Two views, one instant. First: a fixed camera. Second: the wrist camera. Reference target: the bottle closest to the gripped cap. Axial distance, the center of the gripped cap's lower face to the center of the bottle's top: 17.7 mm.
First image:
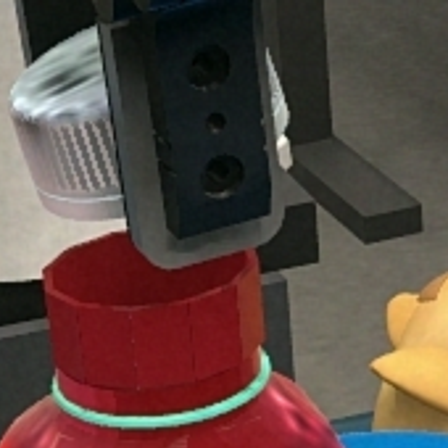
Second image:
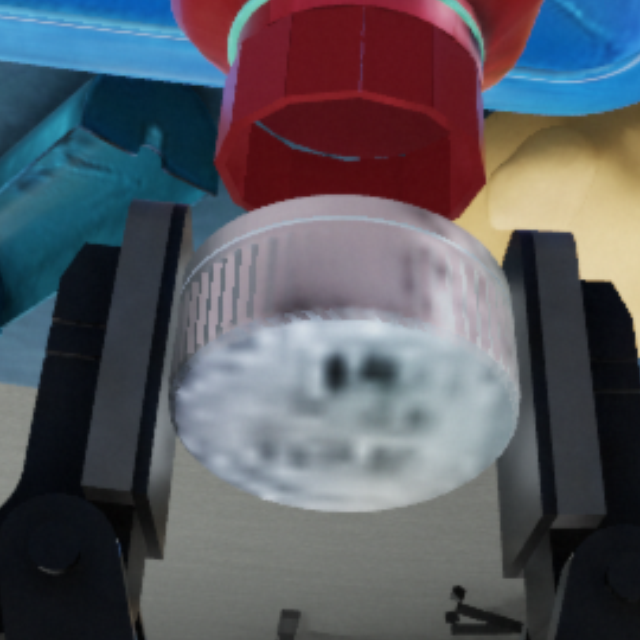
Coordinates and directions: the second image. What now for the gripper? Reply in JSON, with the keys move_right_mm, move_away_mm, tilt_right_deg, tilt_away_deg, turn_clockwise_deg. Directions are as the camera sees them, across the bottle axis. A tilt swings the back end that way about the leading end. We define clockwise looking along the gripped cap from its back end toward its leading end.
{"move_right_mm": 0.0, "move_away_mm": -4.1, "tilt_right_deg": -1, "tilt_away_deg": 13, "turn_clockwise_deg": 0}
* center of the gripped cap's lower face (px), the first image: [162, 153]
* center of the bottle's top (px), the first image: [148, 266]
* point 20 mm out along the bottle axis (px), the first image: [136, 144]
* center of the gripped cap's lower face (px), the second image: [344, 314]
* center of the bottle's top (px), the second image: [350, 174]
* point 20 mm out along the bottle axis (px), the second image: [344, 315]
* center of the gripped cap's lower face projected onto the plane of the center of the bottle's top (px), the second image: [349, 191]
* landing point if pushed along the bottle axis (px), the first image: [173, 260]
